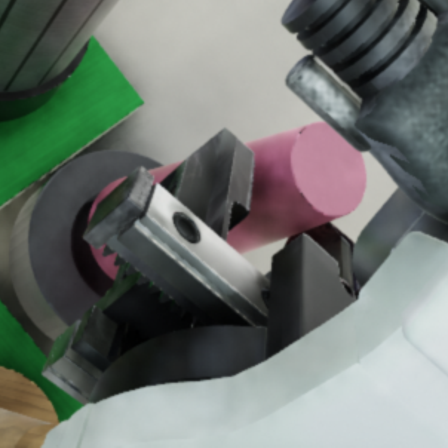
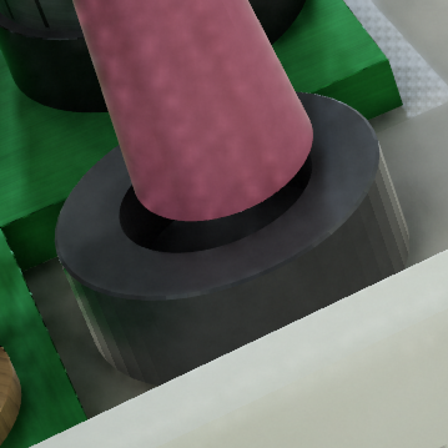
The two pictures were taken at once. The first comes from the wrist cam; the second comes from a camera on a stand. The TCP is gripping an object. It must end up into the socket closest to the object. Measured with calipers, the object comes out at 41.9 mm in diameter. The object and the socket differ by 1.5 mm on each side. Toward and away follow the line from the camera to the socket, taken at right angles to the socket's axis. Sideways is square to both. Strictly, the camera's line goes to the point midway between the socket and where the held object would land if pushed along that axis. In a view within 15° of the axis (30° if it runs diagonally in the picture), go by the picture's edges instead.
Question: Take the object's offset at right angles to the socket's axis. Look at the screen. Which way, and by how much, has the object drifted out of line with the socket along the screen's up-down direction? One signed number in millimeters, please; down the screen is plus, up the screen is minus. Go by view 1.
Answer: -2.1 mm
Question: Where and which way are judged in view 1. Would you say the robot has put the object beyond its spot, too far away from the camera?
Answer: Yes
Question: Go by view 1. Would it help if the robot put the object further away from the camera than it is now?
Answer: No
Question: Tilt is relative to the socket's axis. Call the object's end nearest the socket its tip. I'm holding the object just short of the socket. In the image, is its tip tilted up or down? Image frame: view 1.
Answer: Up
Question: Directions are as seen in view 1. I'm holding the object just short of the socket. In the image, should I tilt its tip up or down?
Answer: Down
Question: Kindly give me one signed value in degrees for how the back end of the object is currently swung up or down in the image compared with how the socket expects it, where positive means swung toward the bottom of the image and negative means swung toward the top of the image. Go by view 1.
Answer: +5°
